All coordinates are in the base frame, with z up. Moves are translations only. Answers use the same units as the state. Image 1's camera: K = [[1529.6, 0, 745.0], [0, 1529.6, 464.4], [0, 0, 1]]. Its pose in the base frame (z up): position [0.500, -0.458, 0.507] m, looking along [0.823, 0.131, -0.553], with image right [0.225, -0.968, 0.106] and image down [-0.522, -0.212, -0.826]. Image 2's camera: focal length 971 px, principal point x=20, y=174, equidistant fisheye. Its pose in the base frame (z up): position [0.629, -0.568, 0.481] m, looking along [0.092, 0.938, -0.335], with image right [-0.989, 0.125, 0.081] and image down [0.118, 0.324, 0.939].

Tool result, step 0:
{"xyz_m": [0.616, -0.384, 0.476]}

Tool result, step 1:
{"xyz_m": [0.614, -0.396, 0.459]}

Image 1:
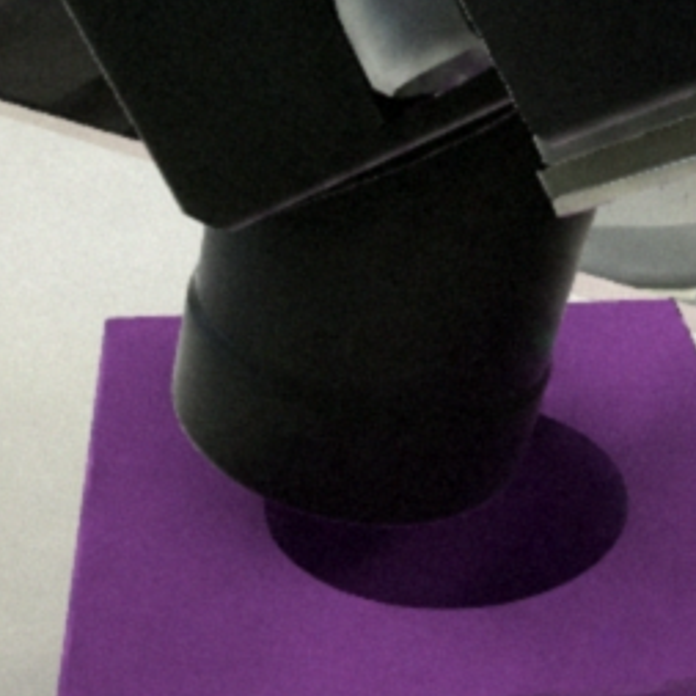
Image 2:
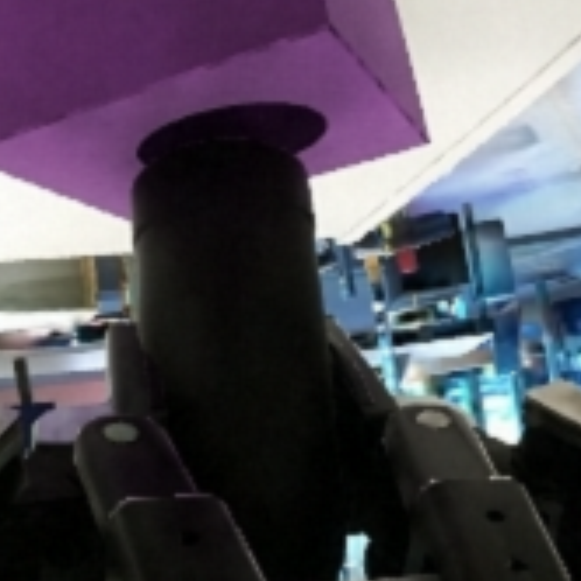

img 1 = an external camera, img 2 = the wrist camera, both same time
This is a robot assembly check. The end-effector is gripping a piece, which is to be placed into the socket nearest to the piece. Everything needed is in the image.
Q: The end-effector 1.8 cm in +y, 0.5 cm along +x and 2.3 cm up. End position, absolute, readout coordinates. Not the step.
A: [0.619, -0.378, 0.482]

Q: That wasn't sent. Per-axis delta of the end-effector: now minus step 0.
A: [-0.002, -0.012, -0.017]
